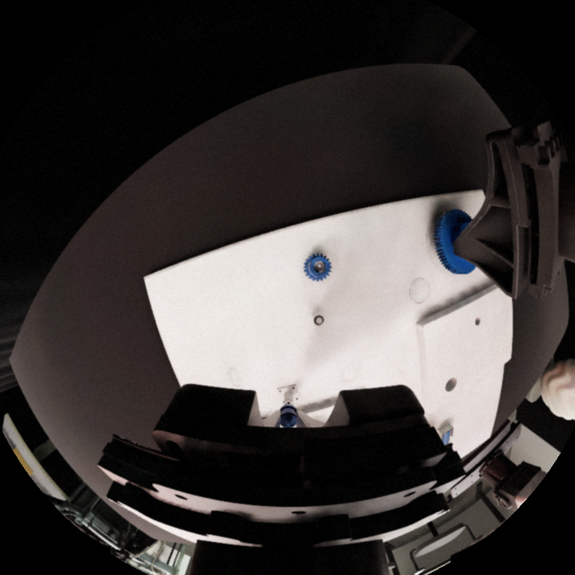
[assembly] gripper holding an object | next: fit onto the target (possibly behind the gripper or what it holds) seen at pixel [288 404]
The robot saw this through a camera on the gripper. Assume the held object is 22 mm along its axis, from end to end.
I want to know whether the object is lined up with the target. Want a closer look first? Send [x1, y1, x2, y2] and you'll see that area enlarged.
[230, 350, 330, 450]
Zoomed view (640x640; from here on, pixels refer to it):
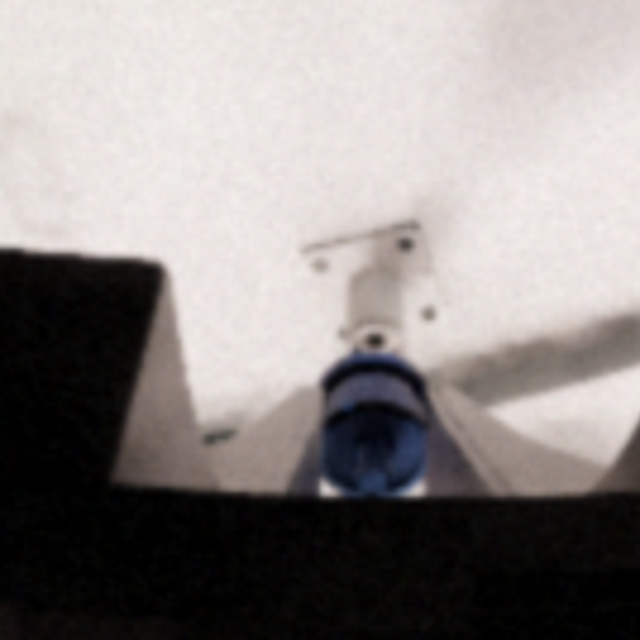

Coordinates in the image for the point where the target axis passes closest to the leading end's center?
(377, 425)

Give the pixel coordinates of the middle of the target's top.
(375, 347)

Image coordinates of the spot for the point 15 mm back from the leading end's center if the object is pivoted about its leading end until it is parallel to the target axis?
(374, 477)

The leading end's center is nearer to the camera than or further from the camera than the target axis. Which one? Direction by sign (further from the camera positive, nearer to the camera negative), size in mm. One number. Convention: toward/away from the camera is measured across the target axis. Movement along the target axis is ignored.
-3.7

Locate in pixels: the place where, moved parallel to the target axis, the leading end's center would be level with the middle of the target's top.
(370, 325)

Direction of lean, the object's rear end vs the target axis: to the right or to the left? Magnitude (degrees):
0°

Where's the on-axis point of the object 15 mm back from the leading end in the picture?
(373, 454)

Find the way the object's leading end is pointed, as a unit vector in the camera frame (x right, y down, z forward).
[-0.01, 0.15, 0.99]

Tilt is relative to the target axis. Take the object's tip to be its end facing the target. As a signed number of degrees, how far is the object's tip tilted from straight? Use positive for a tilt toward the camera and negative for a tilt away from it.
-12°

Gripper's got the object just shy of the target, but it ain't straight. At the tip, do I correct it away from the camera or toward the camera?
Toward

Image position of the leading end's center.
(372, 402)
